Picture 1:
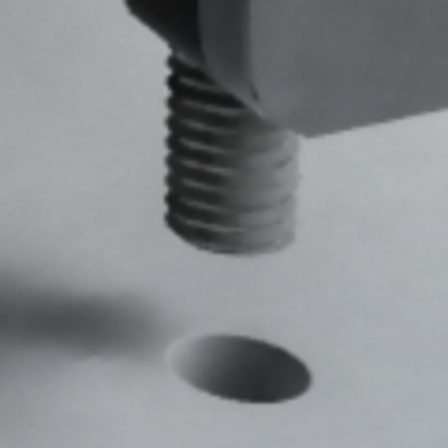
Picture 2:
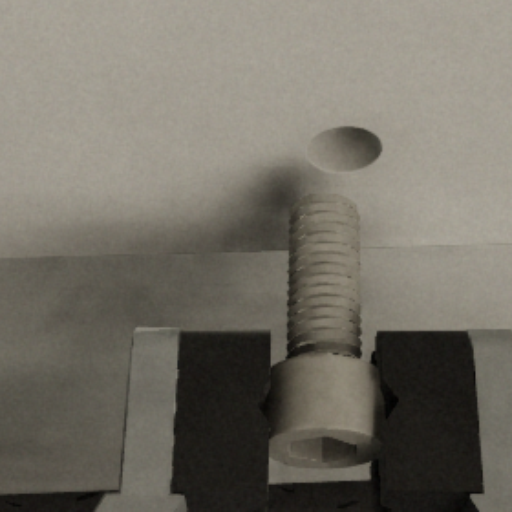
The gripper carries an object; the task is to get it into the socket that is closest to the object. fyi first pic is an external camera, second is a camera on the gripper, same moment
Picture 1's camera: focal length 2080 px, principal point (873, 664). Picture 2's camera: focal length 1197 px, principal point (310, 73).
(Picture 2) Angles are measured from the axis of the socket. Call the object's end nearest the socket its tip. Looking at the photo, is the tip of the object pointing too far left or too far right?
It's pointing too far right.

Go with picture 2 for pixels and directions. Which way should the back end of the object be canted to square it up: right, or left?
It should be canted right.

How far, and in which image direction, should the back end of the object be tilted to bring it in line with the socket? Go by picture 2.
4° to the right

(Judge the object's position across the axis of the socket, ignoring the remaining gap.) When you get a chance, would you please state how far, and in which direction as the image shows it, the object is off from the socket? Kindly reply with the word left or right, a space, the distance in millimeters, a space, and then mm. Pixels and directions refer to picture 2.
left 3 mm

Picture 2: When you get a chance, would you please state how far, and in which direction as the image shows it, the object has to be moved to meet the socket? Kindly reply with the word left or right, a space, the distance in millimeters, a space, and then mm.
right 3 mm

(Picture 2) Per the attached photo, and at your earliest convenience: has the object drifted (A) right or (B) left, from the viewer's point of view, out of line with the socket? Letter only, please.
B

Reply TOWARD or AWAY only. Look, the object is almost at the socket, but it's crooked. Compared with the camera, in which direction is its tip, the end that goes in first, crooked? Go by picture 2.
TOWARD

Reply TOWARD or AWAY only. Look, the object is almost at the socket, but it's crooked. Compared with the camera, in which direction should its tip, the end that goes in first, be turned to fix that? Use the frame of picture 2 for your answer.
AWAY
